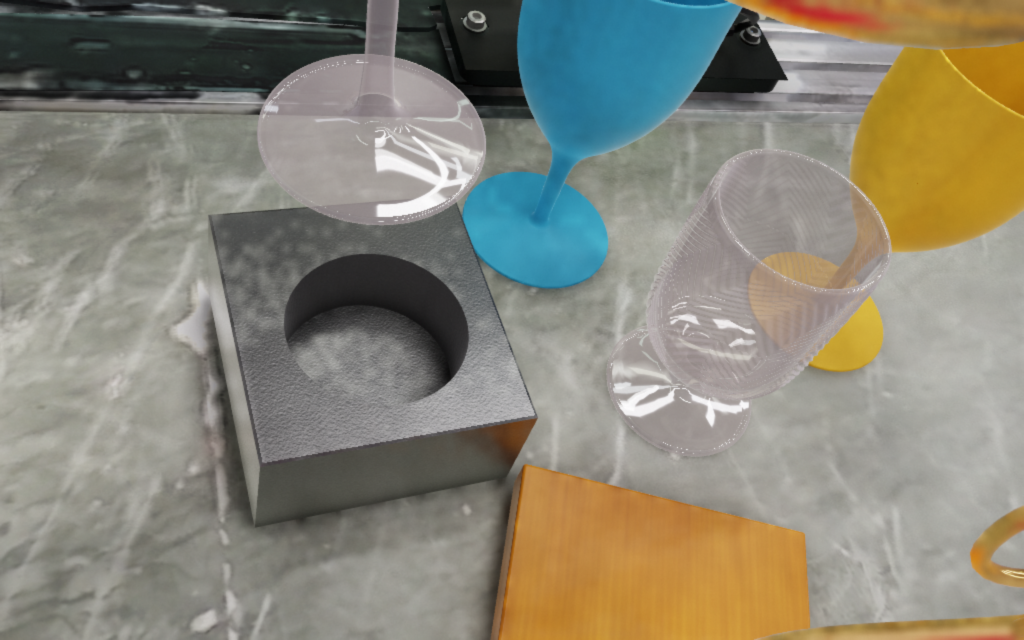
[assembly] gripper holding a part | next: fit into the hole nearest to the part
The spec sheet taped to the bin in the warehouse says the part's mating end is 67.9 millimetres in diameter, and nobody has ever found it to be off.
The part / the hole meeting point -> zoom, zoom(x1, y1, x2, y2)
zoom(140, 0, 720, 580)
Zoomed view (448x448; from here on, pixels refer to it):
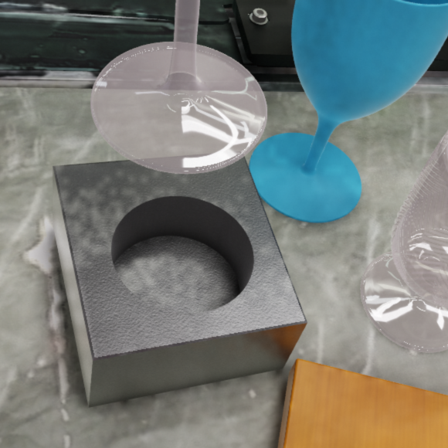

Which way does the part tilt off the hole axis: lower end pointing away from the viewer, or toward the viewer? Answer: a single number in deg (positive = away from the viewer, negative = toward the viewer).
3

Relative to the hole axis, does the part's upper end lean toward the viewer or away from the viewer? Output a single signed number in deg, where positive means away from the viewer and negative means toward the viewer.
-3

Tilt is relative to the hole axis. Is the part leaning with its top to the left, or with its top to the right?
Top to the left

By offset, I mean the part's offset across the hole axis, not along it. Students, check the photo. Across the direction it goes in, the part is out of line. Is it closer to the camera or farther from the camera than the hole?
Farther

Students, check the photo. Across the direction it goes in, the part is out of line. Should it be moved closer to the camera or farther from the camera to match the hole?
Closer

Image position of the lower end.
(180, 107)

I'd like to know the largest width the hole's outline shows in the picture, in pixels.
144

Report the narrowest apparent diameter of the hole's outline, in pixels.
115

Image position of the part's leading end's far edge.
(193, 48)

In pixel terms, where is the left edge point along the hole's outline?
(112, 237)

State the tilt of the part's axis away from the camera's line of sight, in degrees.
44

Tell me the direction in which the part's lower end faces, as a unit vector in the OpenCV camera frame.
[-0.17, 0.54, 0.82]

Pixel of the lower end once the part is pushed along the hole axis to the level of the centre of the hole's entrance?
(155, 242)

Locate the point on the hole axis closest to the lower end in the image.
(215, 118)
